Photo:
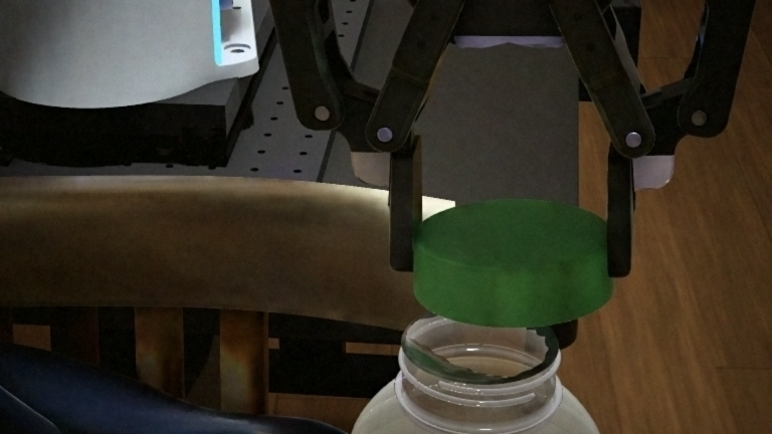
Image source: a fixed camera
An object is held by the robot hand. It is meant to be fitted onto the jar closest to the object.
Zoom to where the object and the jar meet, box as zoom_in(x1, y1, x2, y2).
zoom_in(270, 44, 660, 434)
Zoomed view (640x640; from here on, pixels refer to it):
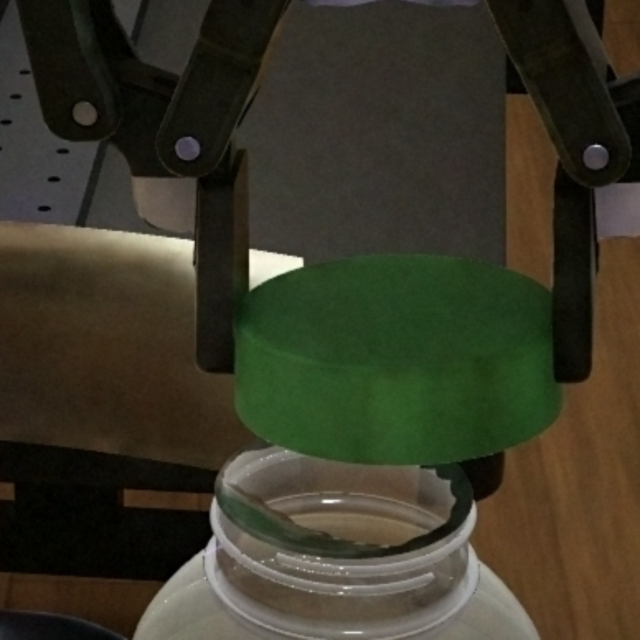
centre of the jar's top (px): (342, 486)
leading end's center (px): (398, 400)
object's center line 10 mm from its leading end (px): (398, 349)
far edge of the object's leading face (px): (400, 340)
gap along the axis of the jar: 1.9 cm
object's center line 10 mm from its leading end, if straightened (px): (400, 352)
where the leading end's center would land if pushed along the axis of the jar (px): (395, 487)
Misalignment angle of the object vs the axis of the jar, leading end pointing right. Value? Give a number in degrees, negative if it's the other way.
3
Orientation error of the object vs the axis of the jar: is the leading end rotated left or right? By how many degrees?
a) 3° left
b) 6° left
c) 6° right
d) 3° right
d
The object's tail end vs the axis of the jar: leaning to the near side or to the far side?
far side
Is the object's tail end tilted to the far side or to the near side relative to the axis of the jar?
far side
